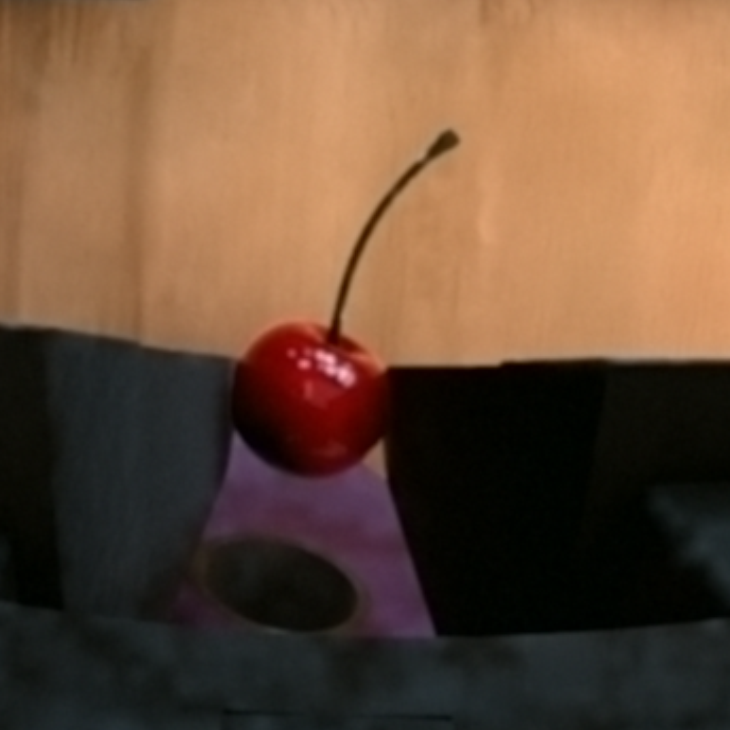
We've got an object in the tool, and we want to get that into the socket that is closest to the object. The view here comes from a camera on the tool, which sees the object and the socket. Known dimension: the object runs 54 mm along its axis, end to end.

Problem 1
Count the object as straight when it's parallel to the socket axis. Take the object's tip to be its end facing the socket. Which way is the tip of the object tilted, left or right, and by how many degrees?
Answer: Left, 11 degrees
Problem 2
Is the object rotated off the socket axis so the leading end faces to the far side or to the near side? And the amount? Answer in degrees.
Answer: Far side, 1°
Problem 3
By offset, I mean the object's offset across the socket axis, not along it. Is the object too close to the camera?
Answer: No.
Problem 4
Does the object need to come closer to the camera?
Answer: Yes.
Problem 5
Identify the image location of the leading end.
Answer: [281, 460]
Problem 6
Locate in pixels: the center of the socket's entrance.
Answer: [280, 582]
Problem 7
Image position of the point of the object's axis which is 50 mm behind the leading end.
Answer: [425, 147]
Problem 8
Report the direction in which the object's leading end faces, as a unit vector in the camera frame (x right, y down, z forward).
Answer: [-0.41, 0.91, 0.09]
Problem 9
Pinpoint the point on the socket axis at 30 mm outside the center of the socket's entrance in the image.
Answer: [323, 401]
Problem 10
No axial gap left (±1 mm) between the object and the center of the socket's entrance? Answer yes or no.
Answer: No
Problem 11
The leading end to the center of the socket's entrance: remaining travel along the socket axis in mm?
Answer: 18.4 mm
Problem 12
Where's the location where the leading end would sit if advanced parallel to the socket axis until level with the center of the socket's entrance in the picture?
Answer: [257, 565]
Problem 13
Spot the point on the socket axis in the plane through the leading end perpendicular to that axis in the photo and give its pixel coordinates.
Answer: [306, 475]
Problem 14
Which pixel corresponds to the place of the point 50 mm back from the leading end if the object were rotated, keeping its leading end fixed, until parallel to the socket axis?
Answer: [358, 125]
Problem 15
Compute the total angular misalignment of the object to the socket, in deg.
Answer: 11°
